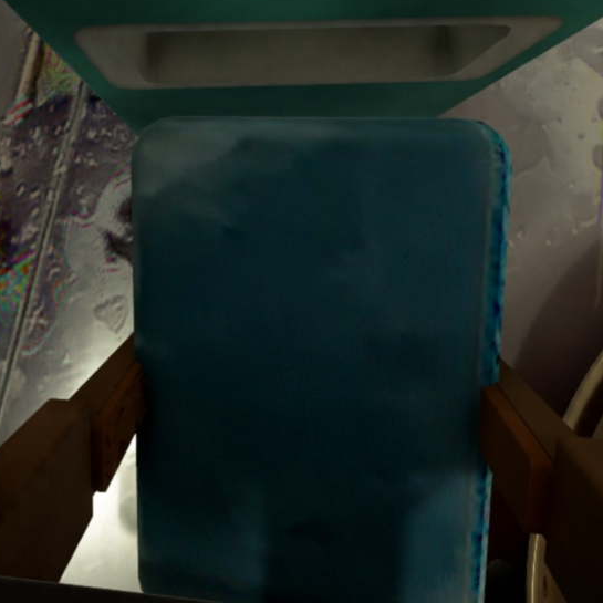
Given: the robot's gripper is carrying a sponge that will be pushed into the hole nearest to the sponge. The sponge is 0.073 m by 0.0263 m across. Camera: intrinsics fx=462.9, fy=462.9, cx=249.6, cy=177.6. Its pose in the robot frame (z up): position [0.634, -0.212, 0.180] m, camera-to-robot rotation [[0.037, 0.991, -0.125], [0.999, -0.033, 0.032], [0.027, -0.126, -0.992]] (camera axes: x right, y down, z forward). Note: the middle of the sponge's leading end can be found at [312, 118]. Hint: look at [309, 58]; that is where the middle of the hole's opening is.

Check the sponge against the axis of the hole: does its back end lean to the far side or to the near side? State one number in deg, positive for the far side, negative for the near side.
13
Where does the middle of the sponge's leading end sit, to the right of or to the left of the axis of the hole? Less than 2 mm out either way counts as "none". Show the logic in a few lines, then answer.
Leading end at [312, 118], hole at [309, 58]
Gap along the axis ≈ 13.4 mm
Pushed straight in, it lands at [309, 57]
Its miss has a component of 0.6 px left
Scale that way ≈ 4.69 px/mm
Offset = 0.6 / 4.69 = 0.1 mm
Answer: none
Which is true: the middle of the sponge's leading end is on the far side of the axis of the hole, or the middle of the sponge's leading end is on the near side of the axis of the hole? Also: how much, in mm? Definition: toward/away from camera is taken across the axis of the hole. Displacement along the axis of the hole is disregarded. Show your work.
Leading end at [312, 118], hole at [309, 58]
Gap along the axis ≈ 13.4 mm
Pushed straight in, it lands at [309, 57]
Its miss has a component of 0.7 px to the near side
Scale that way ≈ 1.74 px/mm
Offset = 0.7 / 1.74 = 0.4 mm
Answer: Near side, 0.4 mm
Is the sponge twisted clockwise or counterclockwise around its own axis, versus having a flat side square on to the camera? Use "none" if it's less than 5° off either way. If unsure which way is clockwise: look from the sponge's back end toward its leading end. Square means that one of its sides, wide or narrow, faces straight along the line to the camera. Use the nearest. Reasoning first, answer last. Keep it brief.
Across its leading end, its midline runs from [164, 117] to [471, 119]
Square to the camera, that would run from [165, 117] to [472, 118]
So it's rolled about 2° clockwise
Answer: none
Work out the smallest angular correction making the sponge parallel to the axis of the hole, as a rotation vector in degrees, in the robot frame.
[0, -13, 2]
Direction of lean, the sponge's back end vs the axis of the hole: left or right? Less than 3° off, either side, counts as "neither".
Left
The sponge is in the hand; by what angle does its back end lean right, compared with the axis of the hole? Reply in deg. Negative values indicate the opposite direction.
-4
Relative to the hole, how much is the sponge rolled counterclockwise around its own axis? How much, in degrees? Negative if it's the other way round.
8
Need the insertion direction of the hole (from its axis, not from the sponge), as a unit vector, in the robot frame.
[-1.00, 0.00, 0.00]
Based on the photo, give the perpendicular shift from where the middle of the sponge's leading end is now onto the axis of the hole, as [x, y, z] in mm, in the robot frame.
[0.0, 0.2, -0.4]
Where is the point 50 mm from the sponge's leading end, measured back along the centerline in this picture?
[307, 344]
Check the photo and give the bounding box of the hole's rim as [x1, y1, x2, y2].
[115, 23, 523, 84]
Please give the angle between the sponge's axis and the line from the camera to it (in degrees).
88°
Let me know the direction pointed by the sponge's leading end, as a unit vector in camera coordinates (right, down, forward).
[0.01, -0.99, -0.10]
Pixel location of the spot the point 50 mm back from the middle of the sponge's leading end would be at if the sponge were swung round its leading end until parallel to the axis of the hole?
[326, 364]
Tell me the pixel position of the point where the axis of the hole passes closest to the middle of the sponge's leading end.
[313, 118]
